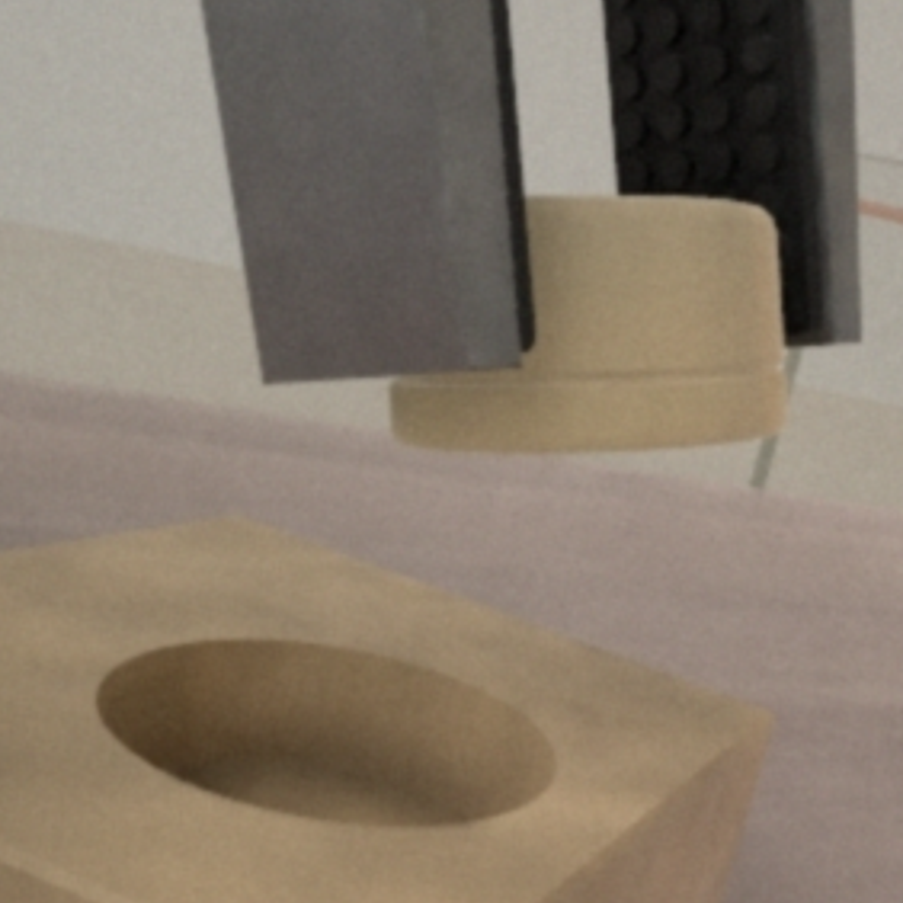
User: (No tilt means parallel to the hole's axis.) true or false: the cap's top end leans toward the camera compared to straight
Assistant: false

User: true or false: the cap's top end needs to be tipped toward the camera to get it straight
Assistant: true

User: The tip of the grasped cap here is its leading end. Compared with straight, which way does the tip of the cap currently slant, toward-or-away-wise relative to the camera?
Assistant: Toward the camera

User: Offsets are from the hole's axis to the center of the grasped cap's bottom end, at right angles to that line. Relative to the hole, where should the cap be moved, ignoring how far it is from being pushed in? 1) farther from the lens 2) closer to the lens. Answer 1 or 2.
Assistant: 2

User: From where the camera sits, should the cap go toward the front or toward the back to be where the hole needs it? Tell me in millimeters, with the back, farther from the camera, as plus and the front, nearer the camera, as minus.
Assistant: -12.2 mm

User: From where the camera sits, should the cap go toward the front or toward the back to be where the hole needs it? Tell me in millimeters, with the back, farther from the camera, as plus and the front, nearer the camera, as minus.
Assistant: -12.2 mm

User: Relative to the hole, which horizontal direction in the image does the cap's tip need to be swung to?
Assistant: Left

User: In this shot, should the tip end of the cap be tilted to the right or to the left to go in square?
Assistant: It should be tilted to the left.

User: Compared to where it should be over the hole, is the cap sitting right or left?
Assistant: right

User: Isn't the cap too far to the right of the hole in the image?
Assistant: Yes

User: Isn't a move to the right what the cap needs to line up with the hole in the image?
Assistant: No
